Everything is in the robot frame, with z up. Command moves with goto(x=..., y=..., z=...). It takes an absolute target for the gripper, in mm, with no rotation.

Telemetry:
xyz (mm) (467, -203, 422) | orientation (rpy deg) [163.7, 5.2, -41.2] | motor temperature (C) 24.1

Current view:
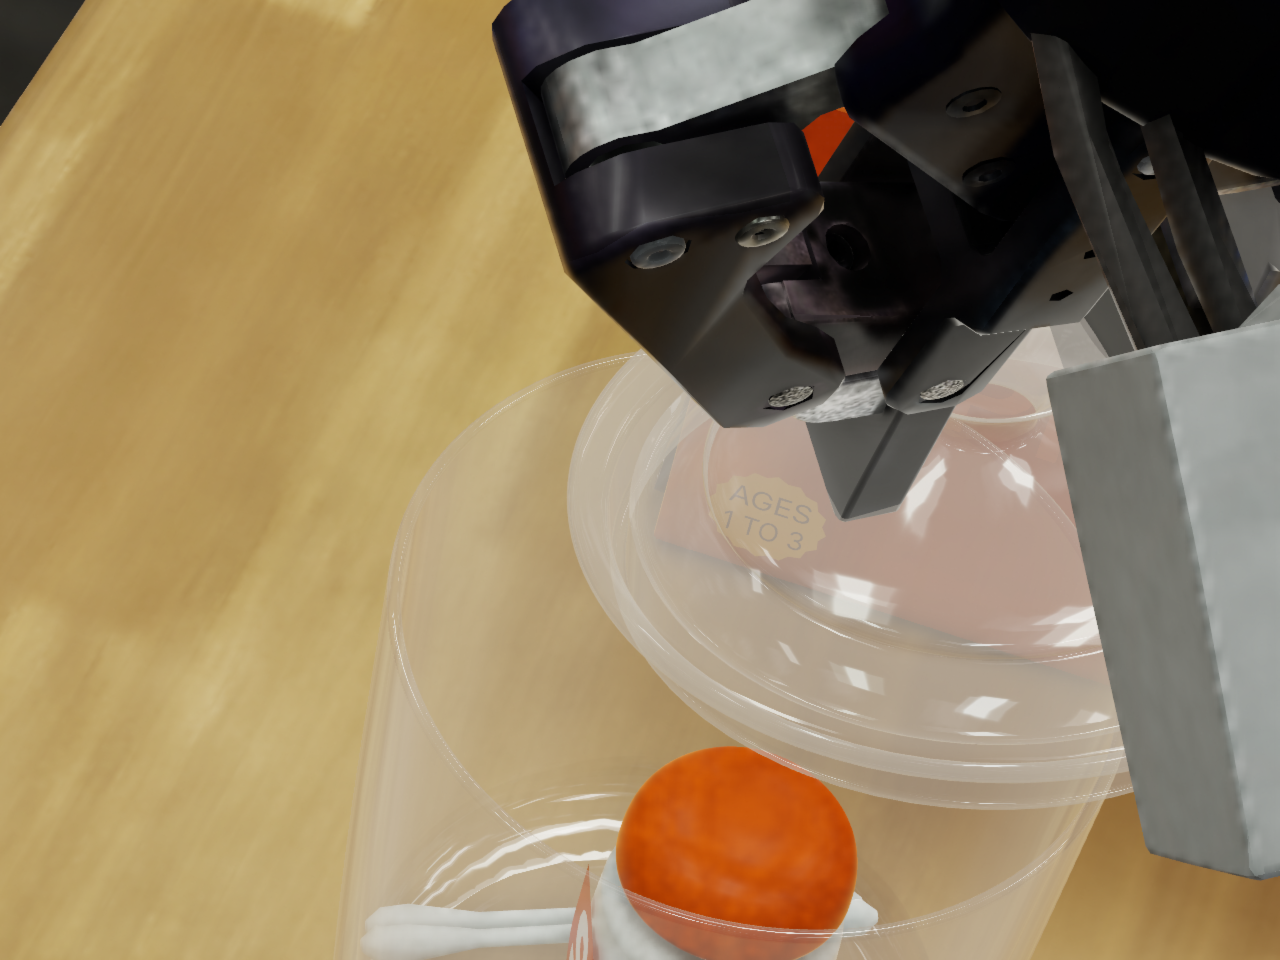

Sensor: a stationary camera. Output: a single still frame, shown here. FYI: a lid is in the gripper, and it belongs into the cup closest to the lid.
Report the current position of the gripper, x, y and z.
(467, -203, 422)
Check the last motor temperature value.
24.1 C
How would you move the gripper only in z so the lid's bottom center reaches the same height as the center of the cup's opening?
goto(x=467, y=-203, z=407)
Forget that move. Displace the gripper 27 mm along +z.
goto(x=467, y=-203, z=449)
